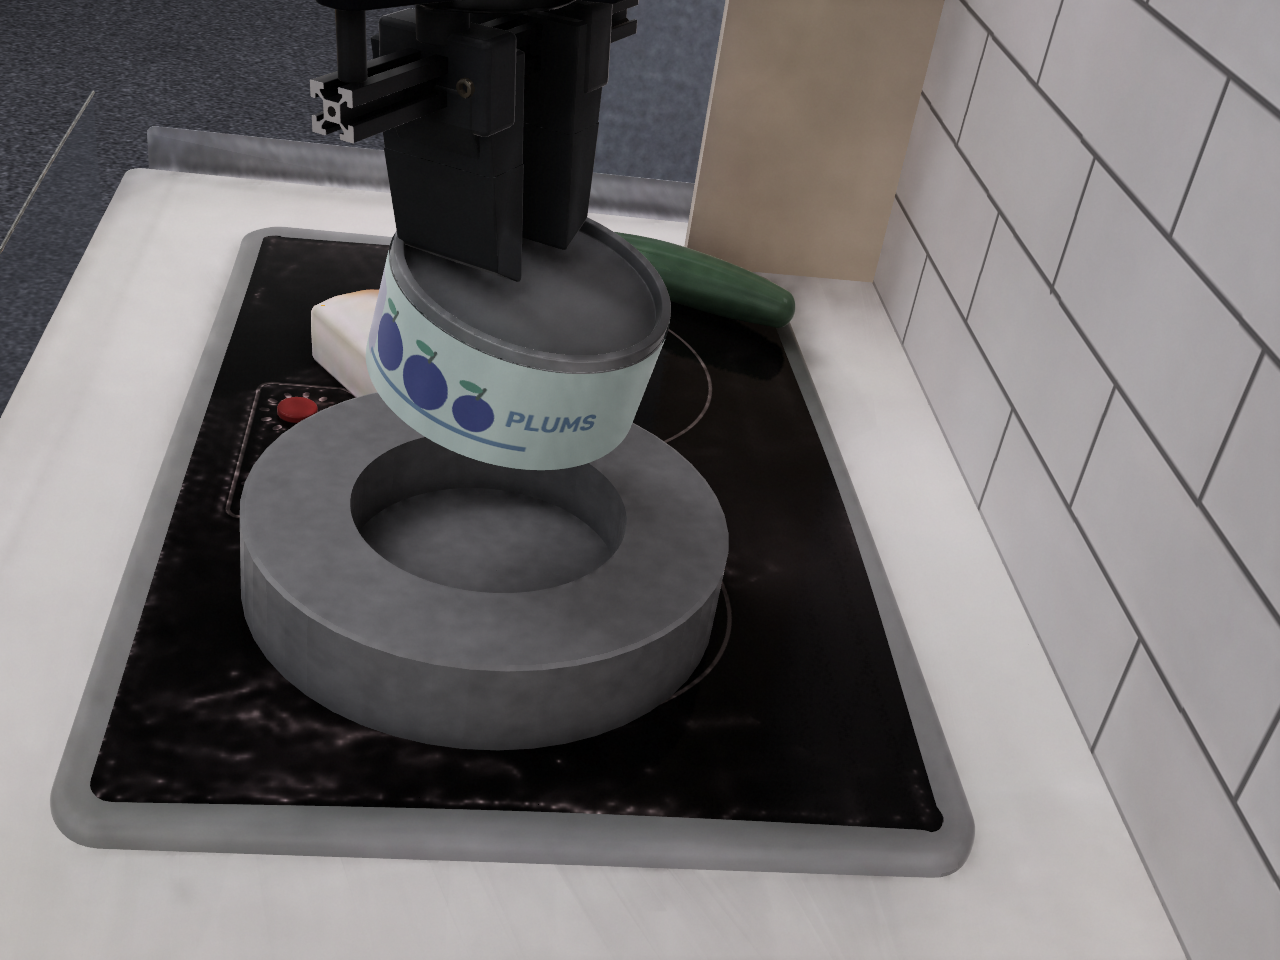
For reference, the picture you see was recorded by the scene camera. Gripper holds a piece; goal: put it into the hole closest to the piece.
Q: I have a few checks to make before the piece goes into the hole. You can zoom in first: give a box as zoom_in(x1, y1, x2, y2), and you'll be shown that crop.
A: zoom_in(250, 220, 760, 730)
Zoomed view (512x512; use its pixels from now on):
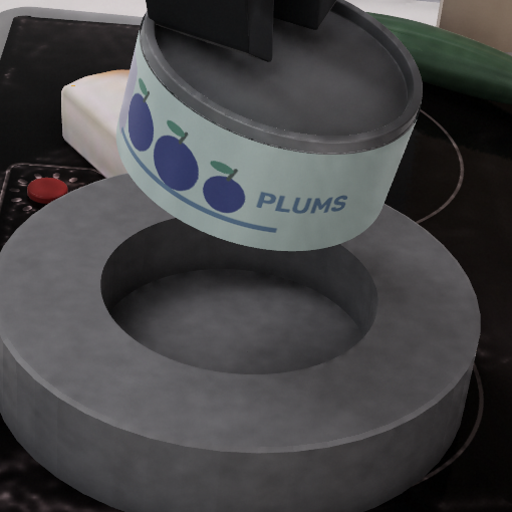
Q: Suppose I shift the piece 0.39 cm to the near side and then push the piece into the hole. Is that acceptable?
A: Not yet. Tilt the piece's top 9.3° left and 6.3° to the far side, pivoting on its leading end. Then make that move, and guide it straight in.
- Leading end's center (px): (253, 157)
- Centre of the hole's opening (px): (241, 287)
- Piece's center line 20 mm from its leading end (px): (275, 88)
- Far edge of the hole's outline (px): (248, 213)
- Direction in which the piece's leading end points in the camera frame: [-0.30, 0.73, 0.62]
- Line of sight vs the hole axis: 54.7°
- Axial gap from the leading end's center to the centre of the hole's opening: 3.43 cm
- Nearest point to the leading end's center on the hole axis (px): (253, 166)
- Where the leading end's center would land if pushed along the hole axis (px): (241, 278)
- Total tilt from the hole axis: 11.3°
